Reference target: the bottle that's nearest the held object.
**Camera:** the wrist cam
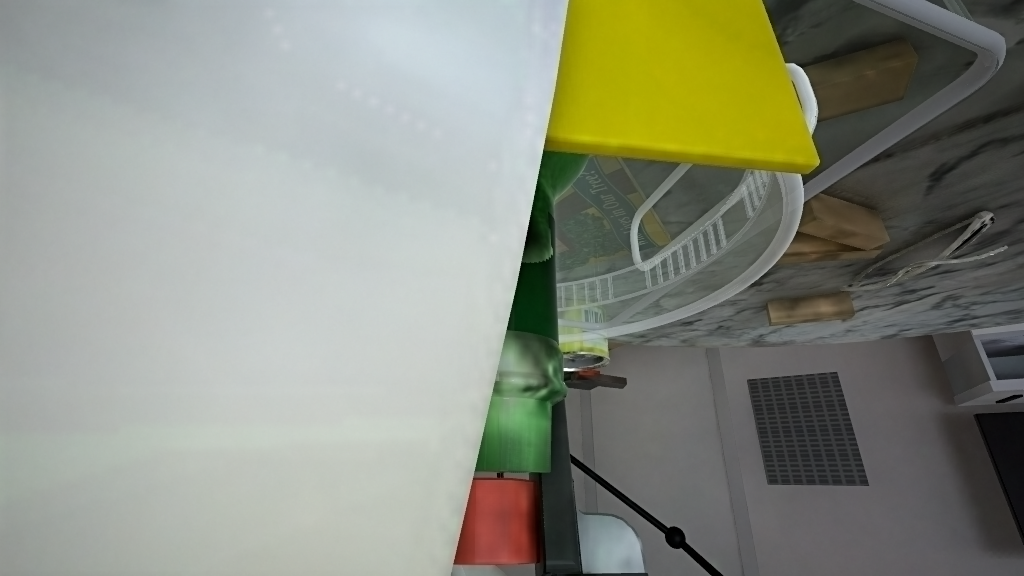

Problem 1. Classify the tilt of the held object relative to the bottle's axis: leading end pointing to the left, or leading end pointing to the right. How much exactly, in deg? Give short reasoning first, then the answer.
Leading end at (486,483)
10 mm back along its center line: (485,537)
If it were straight, that would be at (485,536)
The difference has a component of 0.5 px to the right
At about 4.89 px/mm, that's 0.5 / 4.89 = 0.1 mm
Its back end leans asin(0.1 / 10) = 1° that way, so its leading end points to the left
Final answer: 1 degree left
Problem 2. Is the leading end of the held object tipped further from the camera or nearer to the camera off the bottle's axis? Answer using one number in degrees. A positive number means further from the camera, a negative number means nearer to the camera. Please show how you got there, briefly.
If it were straight, the held object would be seen about 91° from end-on
It's seen about 84° from end-on
Its back end leans 91 - 84 = 7° nearer to the camera, so its leading end points further from the camera
Final answer: 7
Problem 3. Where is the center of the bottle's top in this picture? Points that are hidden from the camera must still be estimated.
(499,472)
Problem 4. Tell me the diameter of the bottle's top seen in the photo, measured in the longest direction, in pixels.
102
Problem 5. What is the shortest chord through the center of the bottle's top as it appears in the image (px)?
2
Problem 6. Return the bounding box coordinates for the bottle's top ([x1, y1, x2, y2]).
[448, 471, 550, 473]
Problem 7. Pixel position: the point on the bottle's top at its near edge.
(500,471)
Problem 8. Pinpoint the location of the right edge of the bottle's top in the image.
(551,472)
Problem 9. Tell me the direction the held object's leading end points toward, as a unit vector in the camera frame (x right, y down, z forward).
[-0.01, -0.87, 0.49]
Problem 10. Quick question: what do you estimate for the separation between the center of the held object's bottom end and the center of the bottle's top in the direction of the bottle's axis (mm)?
2.2
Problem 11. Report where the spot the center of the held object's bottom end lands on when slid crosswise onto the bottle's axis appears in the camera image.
(499,484)
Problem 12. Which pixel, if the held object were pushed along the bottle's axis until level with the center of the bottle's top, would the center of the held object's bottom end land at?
(486,472)
